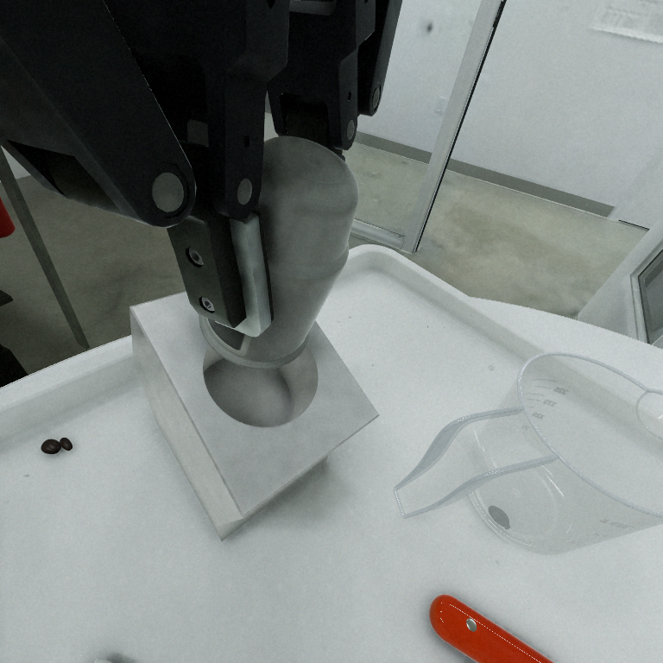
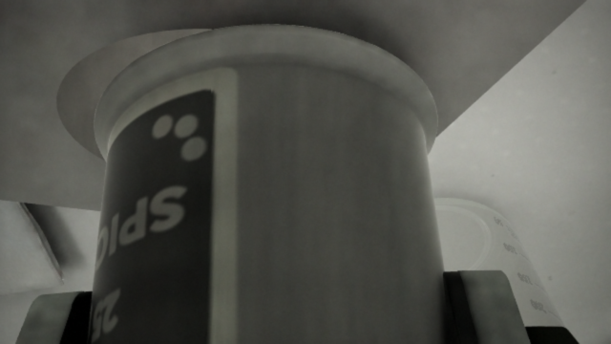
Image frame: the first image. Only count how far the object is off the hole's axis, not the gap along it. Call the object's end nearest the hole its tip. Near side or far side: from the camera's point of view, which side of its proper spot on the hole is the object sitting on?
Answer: Far side
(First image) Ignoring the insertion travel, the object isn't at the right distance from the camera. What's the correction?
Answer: Bring it closer to the camera.
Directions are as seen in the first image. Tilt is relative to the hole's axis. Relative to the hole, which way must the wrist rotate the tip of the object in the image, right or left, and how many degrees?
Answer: Left, 4 degrees
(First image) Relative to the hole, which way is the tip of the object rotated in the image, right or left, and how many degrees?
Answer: Right, 4 degrees
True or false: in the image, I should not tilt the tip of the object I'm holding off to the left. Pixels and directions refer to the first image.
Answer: False
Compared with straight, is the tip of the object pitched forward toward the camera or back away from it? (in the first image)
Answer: The tip is pitched forward toward the camera.
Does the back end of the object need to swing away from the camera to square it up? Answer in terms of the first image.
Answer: No
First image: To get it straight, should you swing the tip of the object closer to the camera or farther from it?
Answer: farther
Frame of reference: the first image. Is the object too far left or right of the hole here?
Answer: left
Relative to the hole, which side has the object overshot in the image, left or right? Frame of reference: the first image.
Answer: Left
